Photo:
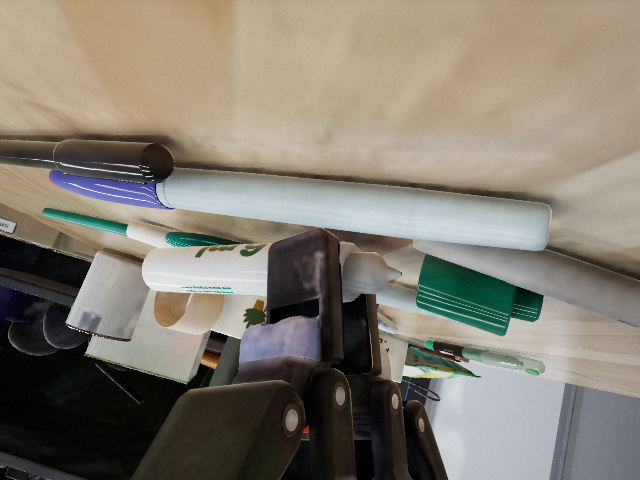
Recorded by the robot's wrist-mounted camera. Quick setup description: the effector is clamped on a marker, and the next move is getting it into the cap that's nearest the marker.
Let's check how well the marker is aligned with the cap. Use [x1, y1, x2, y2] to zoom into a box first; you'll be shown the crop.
[300, 200, 450, 350]
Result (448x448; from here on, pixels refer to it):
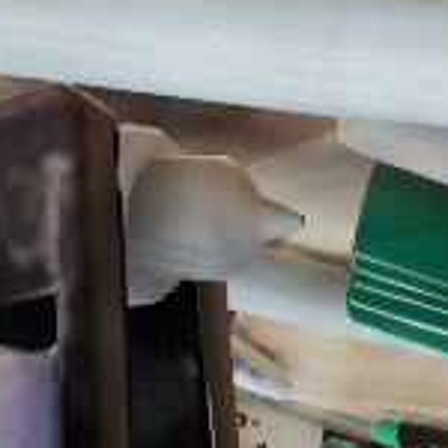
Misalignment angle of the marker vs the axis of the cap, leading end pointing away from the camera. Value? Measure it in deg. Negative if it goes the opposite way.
-14
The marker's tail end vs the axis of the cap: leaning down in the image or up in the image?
Down
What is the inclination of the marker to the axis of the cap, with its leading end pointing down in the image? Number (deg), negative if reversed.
-10
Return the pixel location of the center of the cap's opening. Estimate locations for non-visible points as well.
[368, 233]
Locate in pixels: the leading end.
[303, 220]
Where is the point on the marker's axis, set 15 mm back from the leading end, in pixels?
[160, 218]
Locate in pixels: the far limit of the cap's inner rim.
[379, 236]
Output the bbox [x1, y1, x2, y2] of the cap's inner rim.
[349, 156, 387, 310]
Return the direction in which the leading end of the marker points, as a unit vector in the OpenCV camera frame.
[0.82, -0.03, -0.57]
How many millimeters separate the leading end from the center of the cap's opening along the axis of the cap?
6 mm
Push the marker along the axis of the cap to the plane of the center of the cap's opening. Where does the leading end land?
[368, 234]
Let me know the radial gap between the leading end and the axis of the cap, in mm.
0 mm
